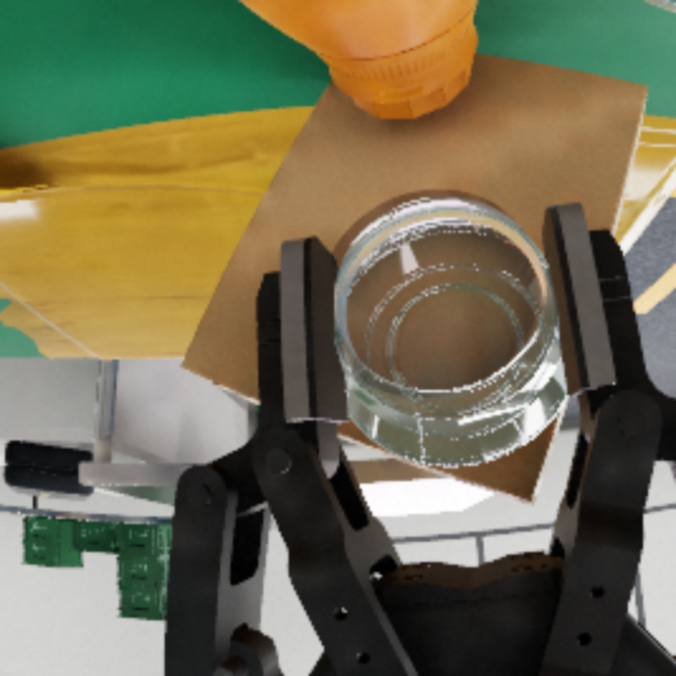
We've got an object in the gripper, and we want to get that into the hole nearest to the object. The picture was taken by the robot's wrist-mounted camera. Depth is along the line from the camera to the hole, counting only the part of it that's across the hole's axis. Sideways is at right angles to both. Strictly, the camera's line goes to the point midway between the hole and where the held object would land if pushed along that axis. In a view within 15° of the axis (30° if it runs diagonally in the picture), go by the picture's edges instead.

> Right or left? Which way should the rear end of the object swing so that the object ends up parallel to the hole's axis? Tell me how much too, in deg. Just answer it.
left, 4°

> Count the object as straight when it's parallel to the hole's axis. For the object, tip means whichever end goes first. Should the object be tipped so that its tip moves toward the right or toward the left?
Its tip should move toward the right.

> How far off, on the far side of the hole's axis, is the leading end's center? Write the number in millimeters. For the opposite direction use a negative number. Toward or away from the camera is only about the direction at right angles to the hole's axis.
-22.1

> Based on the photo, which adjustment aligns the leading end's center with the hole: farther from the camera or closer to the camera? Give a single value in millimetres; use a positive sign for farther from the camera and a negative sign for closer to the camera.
22.1
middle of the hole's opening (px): (425, 285)
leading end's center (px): (455, 347)
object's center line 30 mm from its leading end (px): (442, 302)
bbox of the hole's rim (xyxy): [319, 189, 541, 397]
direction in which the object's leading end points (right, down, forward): [0.06, 0.39, 0.92]
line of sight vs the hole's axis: 27°
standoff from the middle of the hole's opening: 4.0 mm
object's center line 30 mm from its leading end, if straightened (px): (433, 304)
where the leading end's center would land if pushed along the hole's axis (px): (457, 352)
